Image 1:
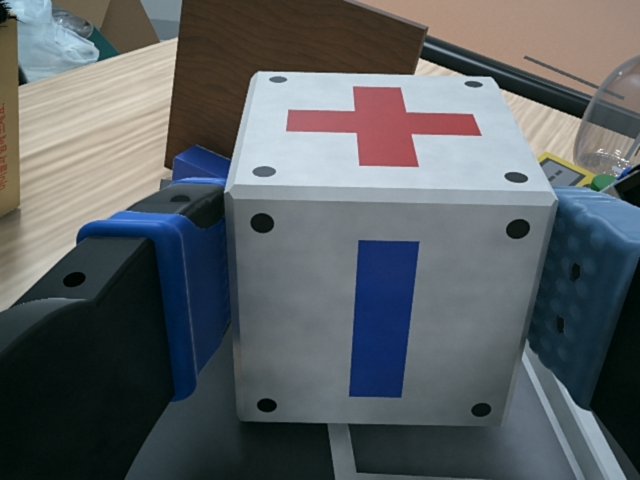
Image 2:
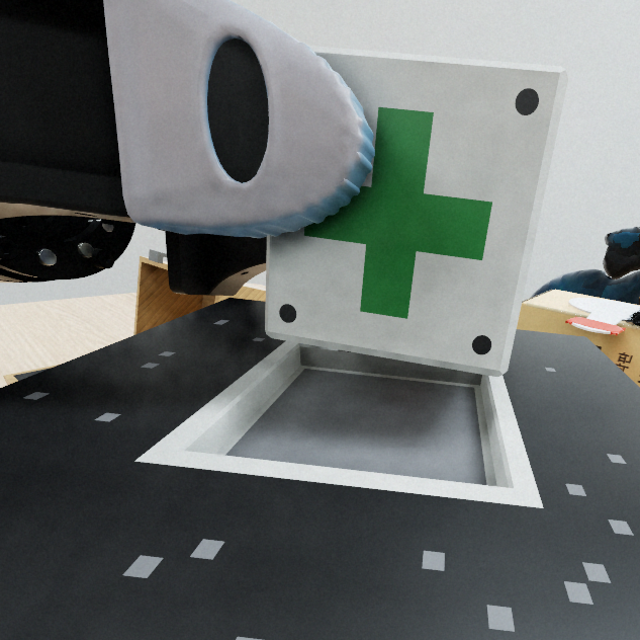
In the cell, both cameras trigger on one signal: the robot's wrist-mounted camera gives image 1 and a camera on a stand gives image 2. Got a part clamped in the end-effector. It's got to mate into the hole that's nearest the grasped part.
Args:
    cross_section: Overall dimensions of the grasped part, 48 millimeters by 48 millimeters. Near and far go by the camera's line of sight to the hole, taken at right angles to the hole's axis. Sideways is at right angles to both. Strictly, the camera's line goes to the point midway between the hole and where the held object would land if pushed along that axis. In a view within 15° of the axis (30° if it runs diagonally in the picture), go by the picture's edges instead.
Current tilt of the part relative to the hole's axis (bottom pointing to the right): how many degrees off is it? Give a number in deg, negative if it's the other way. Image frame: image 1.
11
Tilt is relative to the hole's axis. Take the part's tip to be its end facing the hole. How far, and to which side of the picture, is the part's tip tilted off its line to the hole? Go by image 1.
11° to the right
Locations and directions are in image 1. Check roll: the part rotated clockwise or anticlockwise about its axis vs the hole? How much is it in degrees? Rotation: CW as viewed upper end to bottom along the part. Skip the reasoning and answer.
Clockwise, 7°
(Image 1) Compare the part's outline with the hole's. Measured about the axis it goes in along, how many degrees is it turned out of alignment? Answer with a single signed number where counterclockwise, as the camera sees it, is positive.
-7 degrees
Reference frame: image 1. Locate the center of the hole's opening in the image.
[453, 377]
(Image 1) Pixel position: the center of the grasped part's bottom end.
[366, 339]
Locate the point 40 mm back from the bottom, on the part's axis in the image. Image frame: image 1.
[379, 164]
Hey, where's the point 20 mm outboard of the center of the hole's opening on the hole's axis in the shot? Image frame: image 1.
[486, 305]
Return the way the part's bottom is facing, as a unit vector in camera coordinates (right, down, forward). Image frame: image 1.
[-0.02, 0.84, 0.55]
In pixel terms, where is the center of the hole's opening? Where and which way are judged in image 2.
[374, 395]
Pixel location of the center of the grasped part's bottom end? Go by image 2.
[404, 344]
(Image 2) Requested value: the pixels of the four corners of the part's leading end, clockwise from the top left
[260, 337], [346, 323], [498, 348], [506, 380]
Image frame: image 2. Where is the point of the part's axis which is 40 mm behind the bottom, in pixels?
[428, 162]
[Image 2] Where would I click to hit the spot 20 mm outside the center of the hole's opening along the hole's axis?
[378, 297]
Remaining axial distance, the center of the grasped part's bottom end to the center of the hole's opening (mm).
5.0 mm
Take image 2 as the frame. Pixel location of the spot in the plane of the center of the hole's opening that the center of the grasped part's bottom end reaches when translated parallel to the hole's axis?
[403, 362]
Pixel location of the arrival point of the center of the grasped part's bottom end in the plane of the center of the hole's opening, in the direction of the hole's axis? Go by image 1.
[360, 357]
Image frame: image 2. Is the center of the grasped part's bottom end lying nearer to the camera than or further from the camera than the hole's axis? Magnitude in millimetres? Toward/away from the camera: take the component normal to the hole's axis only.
Further, 19.3 mm
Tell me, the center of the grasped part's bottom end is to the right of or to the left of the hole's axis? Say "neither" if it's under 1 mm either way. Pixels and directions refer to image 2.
Right
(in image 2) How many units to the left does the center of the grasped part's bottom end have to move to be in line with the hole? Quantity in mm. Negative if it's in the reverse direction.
6.1
